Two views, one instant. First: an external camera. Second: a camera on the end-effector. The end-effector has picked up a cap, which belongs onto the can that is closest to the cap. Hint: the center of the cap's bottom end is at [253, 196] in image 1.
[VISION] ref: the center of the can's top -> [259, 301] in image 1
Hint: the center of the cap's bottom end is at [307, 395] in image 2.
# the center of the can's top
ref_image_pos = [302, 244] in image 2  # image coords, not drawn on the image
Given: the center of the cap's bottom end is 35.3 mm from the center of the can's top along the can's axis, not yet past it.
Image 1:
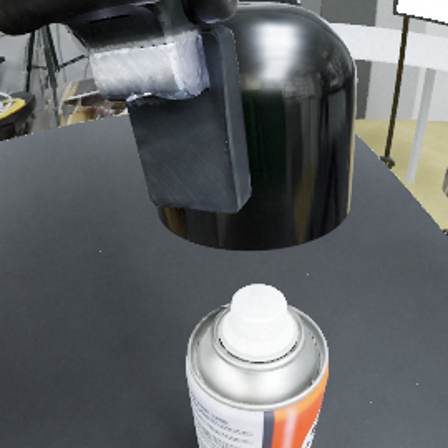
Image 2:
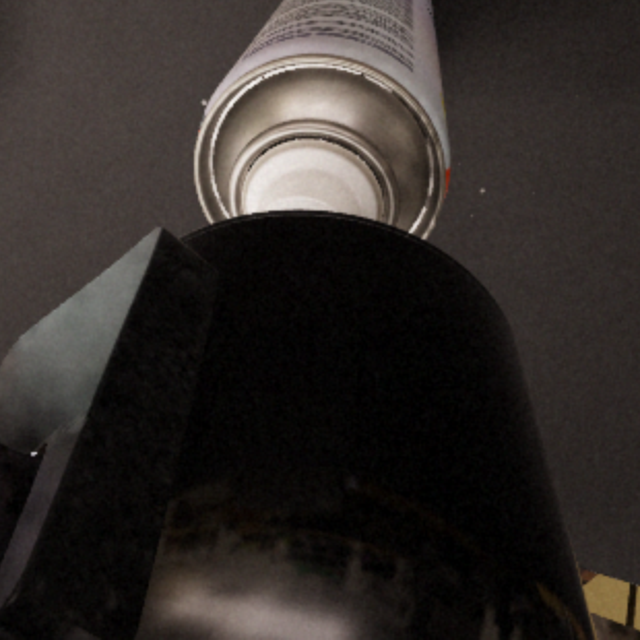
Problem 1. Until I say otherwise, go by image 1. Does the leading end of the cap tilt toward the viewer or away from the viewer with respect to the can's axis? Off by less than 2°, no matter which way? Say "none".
toward
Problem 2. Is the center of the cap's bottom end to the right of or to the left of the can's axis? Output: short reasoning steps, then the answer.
Leading end at [253, 196], can at [259, 301]
Gap along the axis ≈ 35.3 mm
Pushed straight on, it lands at [252, 290]
Its miss has a component of 6.3 px to the left
Scale that way ≈ 3.12 px/mm
Offset = 6.3 / 3.12 = 2.0 mm
Answer: left
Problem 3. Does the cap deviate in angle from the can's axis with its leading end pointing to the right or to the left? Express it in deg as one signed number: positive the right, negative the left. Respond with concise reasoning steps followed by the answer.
Leading end at [253, 196]
50 mm back along its center line: [242, 14]
If it were straight, that would be at [250, 15]
The difference has a component of 8.2 px to the left
At about 4.51 px/mm, that's 8.2 / 4.51 = 1.8 mm
Its rear end leans asin(1.8 / 50) = 2° that way, so its leading end points to the right
Answer: +2
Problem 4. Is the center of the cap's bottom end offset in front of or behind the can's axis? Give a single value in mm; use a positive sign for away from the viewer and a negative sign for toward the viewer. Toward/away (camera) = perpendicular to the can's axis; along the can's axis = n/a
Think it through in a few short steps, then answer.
Image 1: leading end at [253, 196], can at [259, 301]
Image 2: leading end at [307, 395], can at [302, 244]
Let g be the gap along the axis, d the offset away from image 1's camera, and s the offset to the right in image 1
s ≈ -2.0 mm
In image 1 it looks 28.9 mm out along the axis: 0.72 g + 0.7 d + 0.01 s = 28.9
In image 2 it looks 5.5 mm across the axis (right is positive): 0.95 d - 0.31 s = 5.5
Solving: g = 35.2 mm, d = 5.1 mm
Answer: +5.1
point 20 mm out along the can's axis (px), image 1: [260, 251]
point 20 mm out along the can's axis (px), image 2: [283, 314]
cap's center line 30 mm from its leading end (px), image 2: [284, 628]
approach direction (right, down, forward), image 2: [0.10, -0.54, 0.84]
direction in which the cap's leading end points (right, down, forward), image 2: [0.04, -0.54, 0.84]
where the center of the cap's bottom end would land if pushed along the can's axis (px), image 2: [334, 250]
